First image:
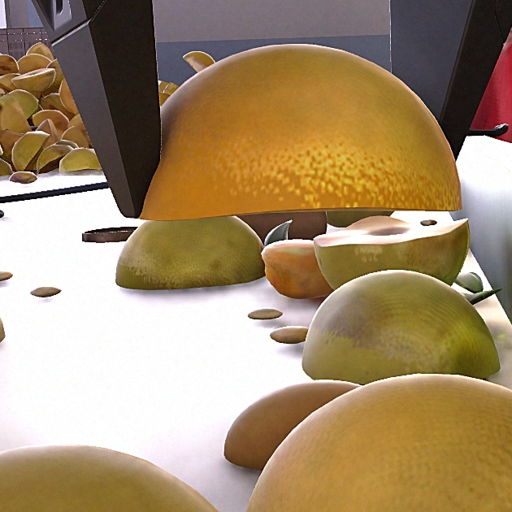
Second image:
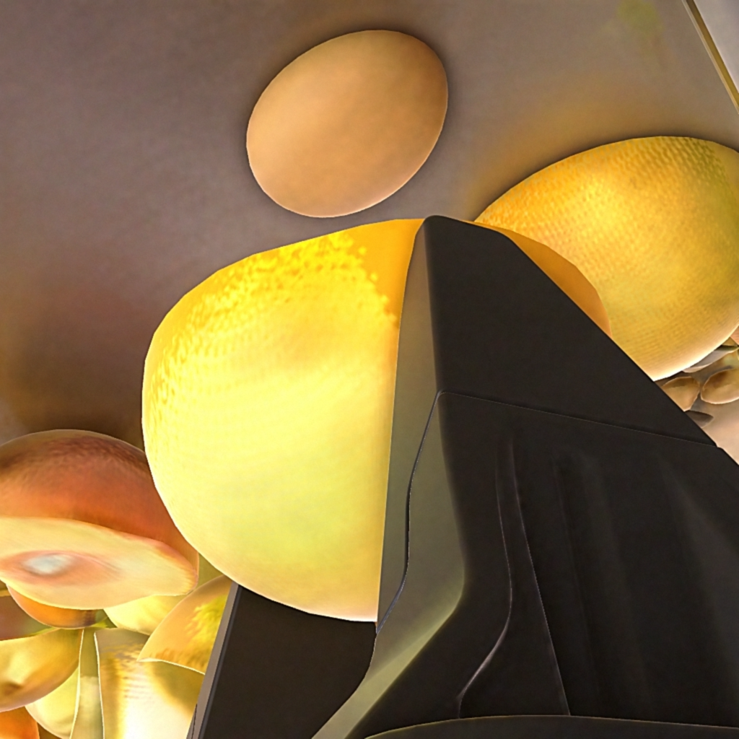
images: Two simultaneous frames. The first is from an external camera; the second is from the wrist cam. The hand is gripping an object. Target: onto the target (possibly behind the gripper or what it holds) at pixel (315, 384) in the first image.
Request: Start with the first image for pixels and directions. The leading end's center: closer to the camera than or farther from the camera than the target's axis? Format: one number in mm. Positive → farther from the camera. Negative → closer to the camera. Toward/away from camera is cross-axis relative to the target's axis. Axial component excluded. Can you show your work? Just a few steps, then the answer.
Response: The first image: leading end at (297, 214), target at (315, 384)
The second image: leading end at (379, 380), target at (352, 178)
Let g be the gap along the axis, d the offset away from the first image's camera, and s the offset to the right in the first image
s ≈ -2.1 mm
In the first image it looks 33.7 mm out along the axis: 0.96 g + 0.28 d = 33.7
In the second image it looks 28.5 mm out along the axis: 0.7 g - 0.56 d - 0.44 s = 28.5
Solving: g = 36.3 mm, d = -3.9 mm
Answer: -3.9
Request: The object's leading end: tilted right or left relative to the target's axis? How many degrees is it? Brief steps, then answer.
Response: Leading end at (297, 214)
30 mm back along its center line: (294, 61)
If it were straight, that would be at (289, 60)
The difference has a component of 5.5 px right
At about 5.15 px/mm, that's 5.5 / 5.15 = 1.1 mm
Its tail end leans asin(1.1 / 30) = 2° that way, so its leading end points left
Answer: left, 2°
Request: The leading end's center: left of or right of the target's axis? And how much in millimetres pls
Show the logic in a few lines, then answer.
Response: Leading end at (297, 214), target at (315, 384)
Gap along the axis ≈ 36.2 mm
Pushed straight on, it lands at (306, 390)
Its miss has a component of 10.0 px left
Scale that way ≈ 4.87 px/mm
Offset = 10.0 / 4.87 = 2.1 mm
Answer: left, 2.1 mm
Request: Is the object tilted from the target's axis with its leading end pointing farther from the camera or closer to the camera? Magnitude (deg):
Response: closer, 4°
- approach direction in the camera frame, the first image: [0.03, 0.99, 0.14]
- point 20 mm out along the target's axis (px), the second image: (362, 274)
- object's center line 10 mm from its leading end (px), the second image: (385, 439)
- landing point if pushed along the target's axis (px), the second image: (358, 196)
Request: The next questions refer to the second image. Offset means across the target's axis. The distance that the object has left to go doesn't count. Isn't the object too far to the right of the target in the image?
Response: Yes
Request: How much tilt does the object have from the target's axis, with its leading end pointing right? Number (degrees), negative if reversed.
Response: 1
